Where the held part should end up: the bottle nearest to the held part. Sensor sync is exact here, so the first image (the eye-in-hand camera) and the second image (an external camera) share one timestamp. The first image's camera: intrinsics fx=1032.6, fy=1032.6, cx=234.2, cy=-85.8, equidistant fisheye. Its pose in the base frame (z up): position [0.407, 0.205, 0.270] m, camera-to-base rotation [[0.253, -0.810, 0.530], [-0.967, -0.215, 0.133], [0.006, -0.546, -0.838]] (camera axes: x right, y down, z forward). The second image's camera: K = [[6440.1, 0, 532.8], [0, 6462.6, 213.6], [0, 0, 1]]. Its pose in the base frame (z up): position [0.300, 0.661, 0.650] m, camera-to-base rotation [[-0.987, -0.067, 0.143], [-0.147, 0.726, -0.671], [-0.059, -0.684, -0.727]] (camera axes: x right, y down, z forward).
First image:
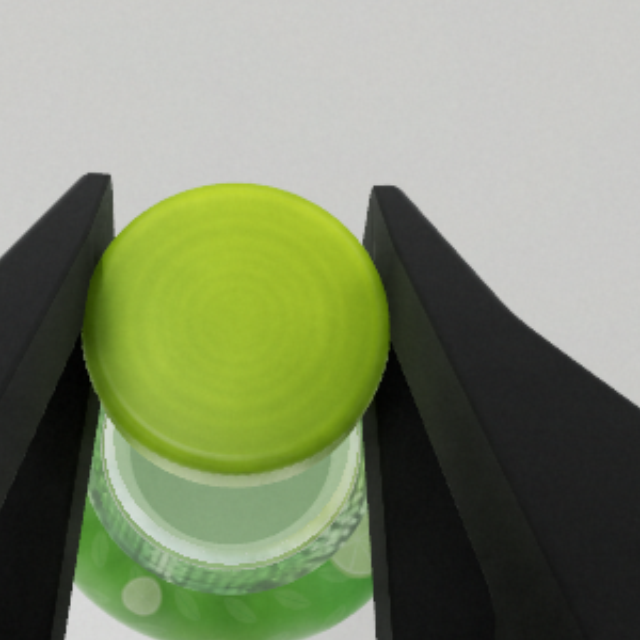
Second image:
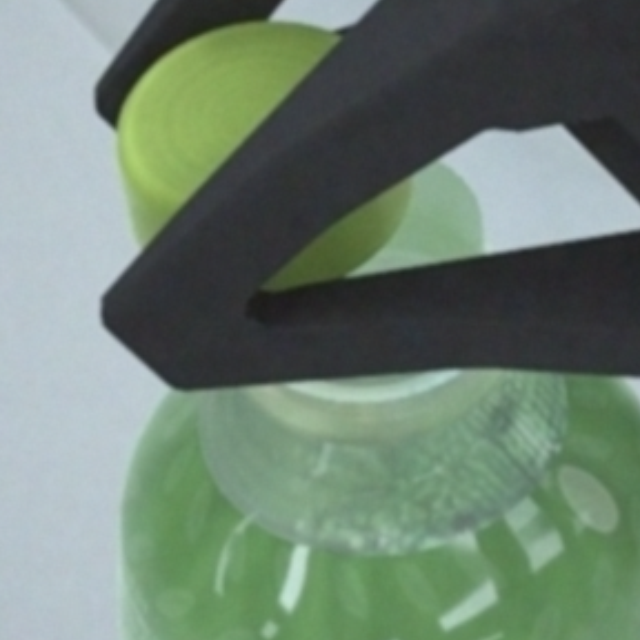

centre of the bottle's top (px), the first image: (231, 436)
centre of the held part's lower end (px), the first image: (235, 346)
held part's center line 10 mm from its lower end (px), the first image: (236, 324)
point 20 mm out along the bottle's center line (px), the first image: (232, 421)
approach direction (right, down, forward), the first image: [-0.01, 0.55, 0.84]
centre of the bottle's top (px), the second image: (362, 231)
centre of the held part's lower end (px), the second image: (270, 193)
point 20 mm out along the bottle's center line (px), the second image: (347, 100)
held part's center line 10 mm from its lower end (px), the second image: (256, 127)
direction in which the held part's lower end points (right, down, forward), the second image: [0.12, 0.68, 0.73]
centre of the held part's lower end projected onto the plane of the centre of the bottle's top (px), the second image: (276, 240)
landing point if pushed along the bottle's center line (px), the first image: (234, 356)

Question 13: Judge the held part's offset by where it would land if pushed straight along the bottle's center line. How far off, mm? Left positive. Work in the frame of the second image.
9 mm

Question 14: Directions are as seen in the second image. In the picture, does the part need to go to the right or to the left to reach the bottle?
It needs to go to the right.

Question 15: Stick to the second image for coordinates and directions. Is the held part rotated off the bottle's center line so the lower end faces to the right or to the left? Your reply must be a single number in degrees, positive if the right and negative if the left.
3

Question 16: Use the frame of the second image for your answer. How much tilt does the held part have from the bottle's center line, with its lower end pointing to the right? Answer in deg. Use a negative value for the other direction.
3

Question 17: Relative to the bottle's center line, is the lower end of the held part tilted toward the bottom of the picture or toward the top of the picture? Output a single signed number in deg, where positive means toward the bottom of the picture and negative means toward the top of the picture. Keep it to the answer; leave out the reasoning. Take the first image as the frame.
3
